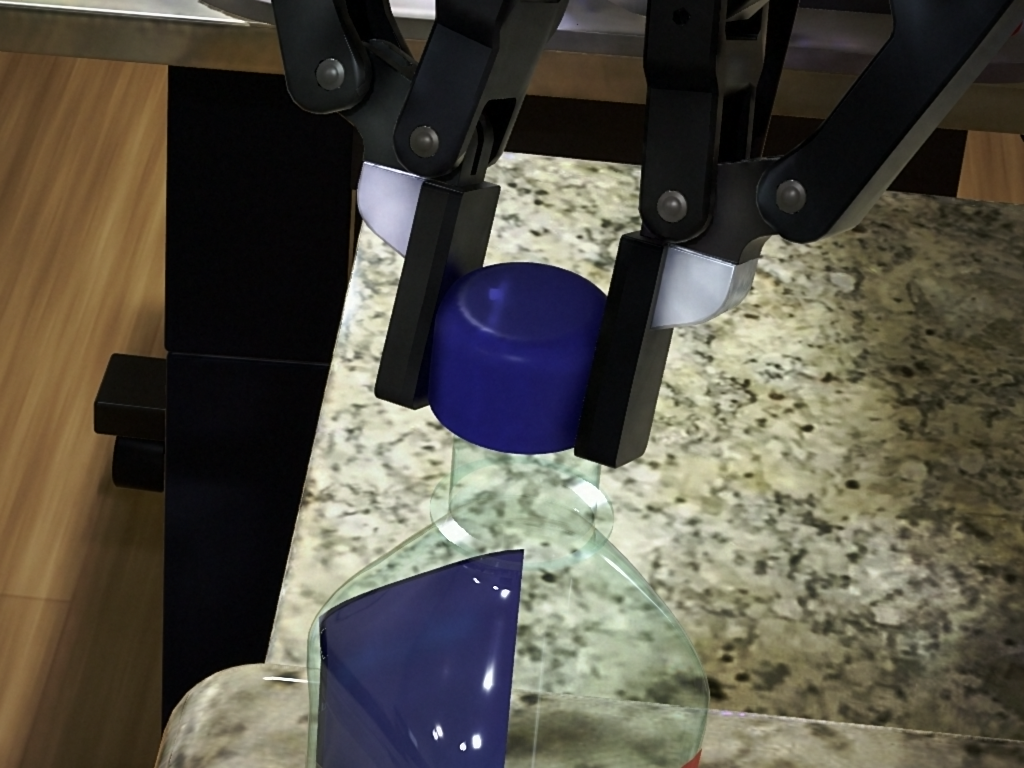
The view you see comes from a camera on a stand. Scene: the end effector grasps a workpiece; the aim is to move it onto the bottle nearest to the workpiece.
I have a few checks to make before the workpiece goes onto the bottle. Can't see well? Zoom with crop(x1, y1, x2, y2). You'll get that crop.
crop(330, 240, 660, 570)
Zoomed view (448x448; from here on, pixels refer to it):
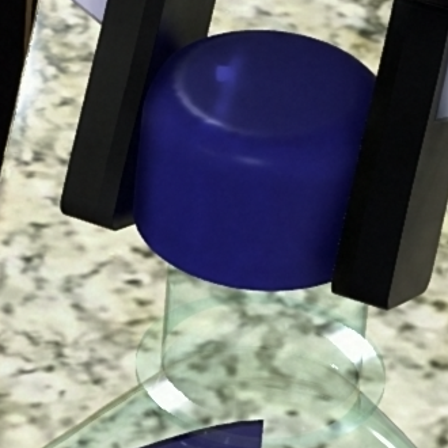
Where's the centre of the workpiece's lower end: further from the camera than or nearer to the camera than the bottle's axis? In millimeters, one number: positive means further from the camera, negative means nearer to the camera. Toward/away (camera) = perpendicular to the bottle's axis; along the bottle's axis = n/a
1.9
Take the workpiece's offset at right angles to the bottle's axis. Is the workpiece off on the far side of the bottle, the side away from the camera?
Yes
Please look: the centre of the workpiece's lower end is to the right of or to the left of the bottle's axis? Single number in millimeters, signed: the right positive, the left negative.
-2.0
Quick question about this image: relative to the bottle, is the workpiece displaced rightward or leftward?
It's displaced leftward.
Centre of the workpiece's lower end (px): [258, 218]
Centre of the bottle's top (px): [269, 276]
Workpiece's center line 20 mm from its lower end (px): [271, 84]
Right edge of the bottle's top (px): [371, 286]
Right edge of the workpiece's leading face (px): [383, 230]
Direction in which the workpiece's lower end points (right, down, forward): [-0.08, 0.82, 0.57]
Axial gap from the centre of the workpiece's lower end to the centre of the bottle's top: 7.2 mm
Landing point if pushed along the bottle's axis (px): [254, 266]
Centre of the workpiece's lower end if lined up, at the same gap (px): [273, 228]
